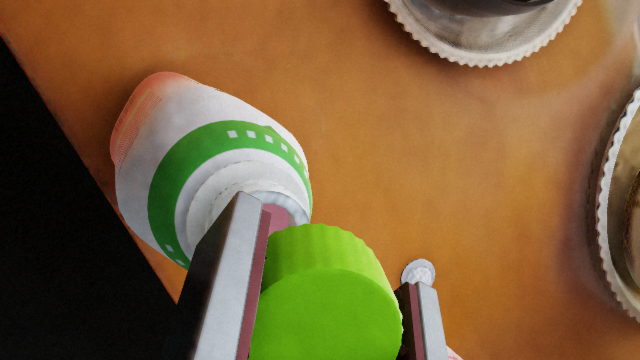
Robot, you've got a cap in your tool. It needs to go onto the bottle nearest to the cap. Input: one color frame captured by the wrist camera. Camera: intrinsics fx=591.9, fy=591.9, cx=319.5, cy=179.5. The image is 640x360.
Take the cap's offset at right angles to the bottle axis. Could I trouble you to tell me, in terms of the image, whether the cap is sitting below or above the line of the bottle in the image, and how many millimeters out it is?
Below, 0.8 mm
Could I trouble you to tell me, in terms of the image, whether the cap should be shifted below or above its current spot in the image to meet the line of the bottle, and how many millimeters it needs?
Above, 0.8 mm
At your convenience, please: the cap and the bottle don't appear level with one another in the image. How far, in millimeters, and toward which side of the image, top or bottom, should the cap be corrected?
Toward the top, 0.8 mm
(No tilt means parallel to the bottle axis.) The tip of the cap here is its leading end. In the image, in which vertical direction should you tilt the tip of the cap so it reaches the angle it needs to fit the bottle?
Down
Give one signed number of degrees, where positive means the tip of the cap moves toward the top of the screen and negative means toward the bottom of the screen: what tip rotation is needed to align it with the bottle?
-7
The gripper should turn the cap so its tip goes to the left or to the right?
So the tip goes to the left.
